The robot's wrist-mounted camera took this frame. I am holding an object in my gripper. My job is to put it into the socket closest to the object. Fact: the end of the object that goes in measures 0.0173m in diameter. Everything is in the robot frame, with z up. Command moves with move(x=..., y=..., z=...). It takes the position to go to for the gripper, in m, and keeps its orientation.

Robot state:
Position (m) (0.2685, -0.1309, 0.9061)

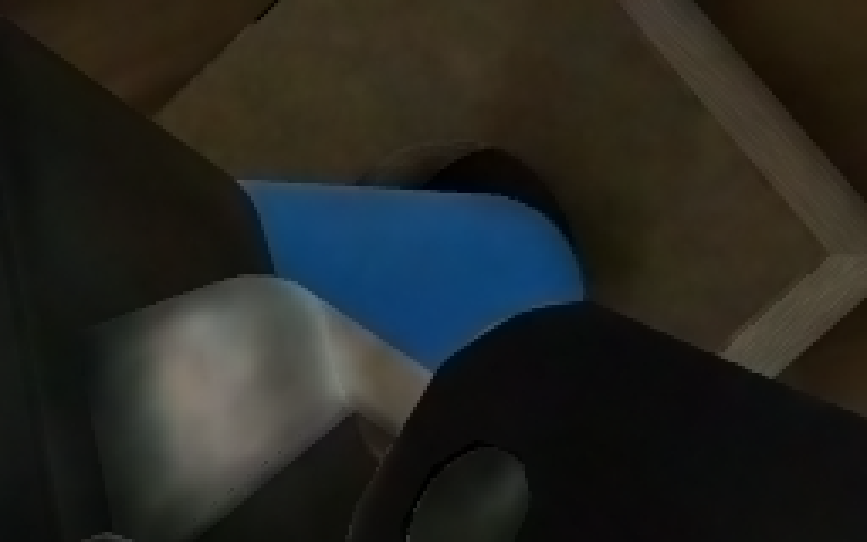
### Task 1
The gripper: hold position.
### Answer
move(x=0.2685, y=-0.1309, z=0.9061)
